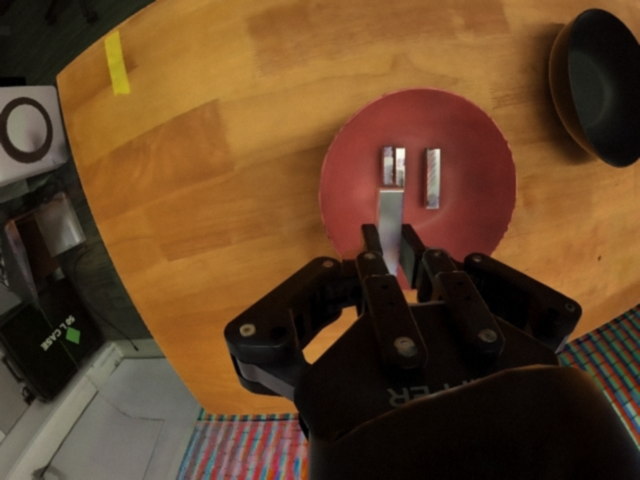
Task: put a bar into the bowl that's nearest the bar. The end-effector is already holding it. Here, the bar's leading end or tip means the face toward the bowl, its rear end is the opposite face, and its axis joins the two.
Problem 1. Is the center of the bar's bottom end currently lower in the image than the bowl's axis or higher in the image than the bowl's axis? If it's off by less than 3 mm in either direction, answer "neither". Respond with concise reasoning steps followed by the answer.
Leading end at (384, 232), bowl at (427, 197)
Gap along the axis ≈ 56.6 mm
Pushed straight in, it lands at (373, 207)
Its miss has a component of 11.7 px toward the bottom of the picture
Scale that way ≈ 1.26 px/mm
Offset = 11.7 / 1.26 = 9.3 mm
=> Lower
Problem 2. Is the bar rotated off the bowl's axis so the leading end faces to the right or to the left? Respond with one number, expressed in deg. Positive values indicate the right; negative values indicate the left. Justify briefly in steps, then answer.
Leading end at (384, 232)
10 mm back along its center line: (387, 238)
If it were straight, that would be at (386, 238)
The difference has a component of 0.5 px to the right
At about 1.76 px/mm, that's 0.5 / 1.76 = 0.3 mm
Its rear end leans asin(0.3 / 10) = 2° that way, so its leading end points to the left
=> -2
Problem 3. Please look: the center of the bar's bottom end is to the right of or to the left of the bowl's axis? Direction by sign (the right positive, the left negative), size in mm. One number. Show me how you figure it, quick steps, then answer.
Leading end at (384, 232), bowl at (427, 197)
Gap along the axis ≈ 56.6 mm
Pushed straight in, it lands at (373, 207)
Its miss has a component of 53.7 px to the left
Scale that way ≈ 1.25 px/mm
Offset = 53.7 / 1.25 = 43.0 mm
=> -43.0
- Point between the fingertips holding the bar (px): (385, 239)
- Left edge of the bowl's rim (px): (320, 194)
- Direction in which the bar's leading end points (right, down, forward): [0.03, -0.38, 0.93]
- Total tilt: 2 degrees
